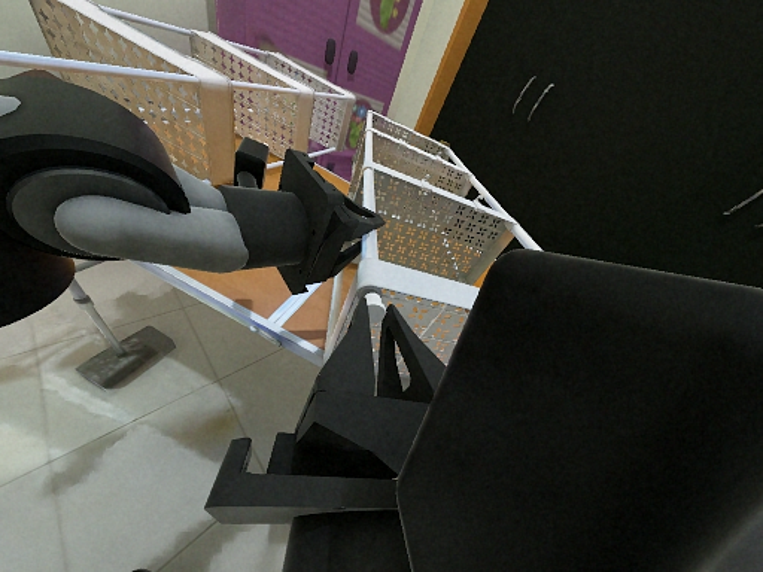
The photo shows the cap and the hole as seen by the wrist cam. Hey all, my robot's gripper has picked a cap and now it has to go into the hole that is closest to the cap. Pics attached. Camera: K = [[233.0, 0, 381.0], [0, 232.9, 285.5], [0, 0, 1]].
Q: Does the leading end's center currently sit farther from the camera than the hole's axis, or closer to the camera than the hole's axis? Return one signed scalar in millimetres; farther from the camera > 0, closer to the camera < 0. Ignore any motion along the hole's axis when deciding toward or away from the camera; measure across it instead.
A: 0.6
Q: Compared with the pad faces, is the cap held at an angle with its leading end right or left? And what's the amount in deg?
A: 0 degrees
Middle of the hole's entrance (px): (369, 295)
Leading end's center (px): (372, 299)
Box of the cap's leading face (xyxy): [363, 292, 380, 305]
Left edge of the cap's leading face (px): (363, 299)
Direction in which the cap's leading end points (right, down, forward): [-0.05, -0.60, 0.80]
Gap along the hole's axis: 3.3 mm
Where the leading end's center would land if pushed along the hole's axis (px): (371, 295)
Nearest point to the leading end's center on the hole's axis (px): (369, 298)
